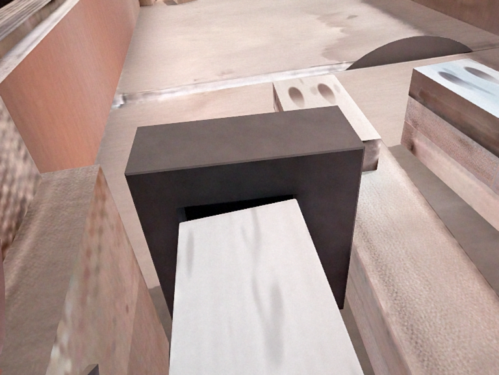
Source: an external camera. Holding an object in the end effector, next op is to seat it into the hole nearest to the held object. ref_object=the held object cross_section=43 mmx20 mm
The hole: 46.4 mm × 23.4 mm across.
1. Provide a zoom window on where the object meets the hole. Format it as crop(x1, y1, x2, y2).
crop(120, 110, 360, 350)
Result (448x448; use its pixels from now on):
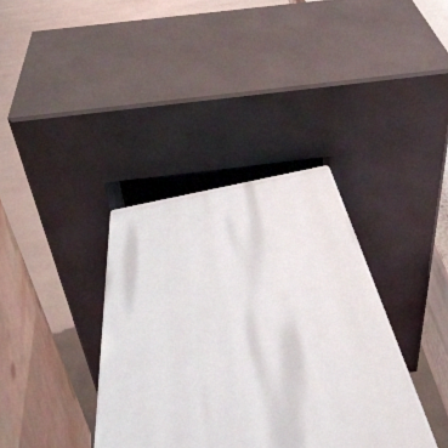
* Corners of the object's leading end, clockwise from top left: (109, 209), (328, 163), (338, 241), (135, 283)
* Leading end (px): (228, 226)
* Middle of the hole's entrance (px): (227, 213)
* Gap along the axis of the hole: 4 mm
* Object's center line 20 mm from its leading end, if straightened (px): (238, 303)

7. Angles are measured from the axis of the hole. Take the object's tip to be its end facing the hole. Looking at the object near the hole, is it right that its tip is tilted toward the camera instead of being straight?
No

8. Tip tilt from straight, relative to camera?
4.2° away from the camera.

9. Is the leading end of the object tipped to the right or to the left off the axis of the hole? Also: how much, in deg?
1.0° left
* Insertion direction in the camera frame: [-0.10, -0.60, 0.80]

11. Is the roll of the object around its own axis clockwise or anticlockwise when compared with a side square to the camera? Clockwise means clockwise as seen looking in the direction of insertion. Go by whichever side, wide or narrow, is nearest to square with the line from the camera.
Anticlockwise

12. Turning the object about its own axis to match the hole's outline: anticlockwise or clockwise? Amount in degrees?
5.6° clockwise
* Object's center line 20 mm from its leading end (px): (239, 297)
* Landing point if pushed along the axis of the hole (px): (226, 212)
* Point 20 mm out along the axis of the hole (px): (237, 287)
